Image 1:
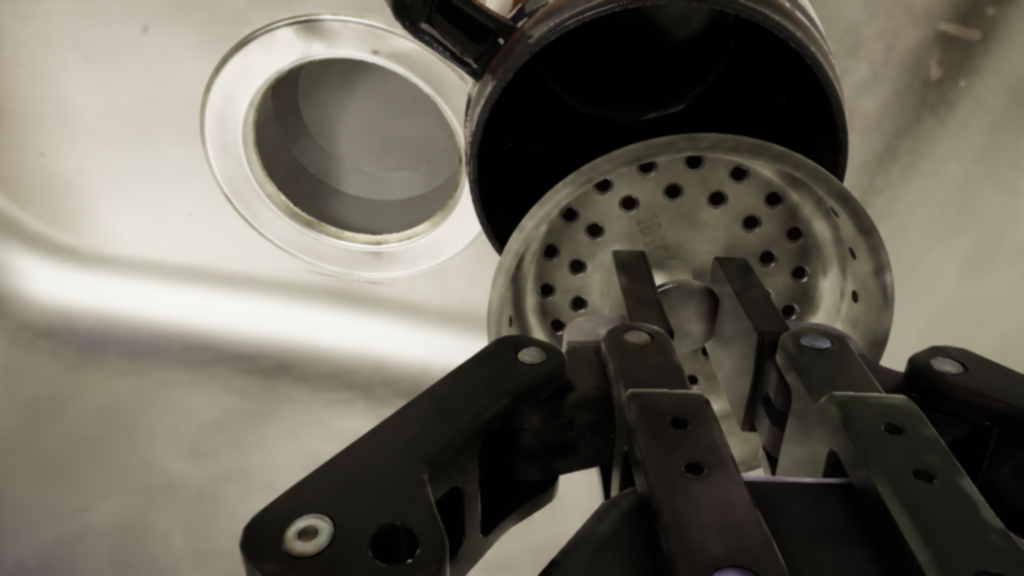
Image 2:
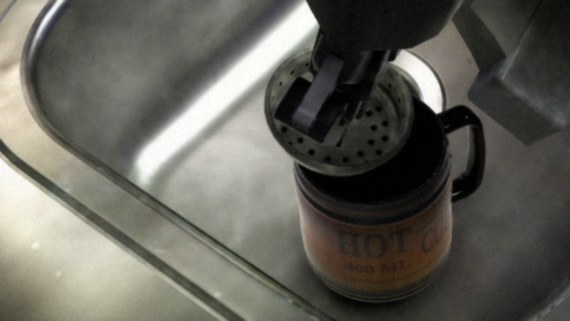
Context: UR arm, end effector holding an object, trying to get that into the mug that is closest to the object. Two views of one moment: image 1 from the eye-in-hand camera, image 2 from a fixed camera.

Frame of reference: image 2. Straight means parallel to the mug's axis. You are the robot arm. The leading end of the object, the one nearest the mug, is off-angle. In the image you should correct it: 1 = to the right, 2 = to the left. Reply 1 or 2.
1

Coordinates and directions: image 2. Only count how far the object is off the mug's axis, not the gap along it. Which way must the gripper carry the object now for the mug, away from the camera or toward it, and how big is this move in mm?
Toward the camera, 6 mm.

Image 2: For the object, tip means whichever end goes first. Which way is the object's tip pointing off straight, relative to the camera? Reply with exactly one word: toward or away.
away

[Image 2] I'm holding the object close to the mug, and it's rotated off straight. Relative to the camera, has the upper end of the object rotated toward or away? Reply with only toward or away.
toward

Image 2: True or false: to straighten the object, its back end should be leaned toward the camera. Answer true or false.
false

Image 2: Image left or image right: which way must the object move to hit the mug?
Image right
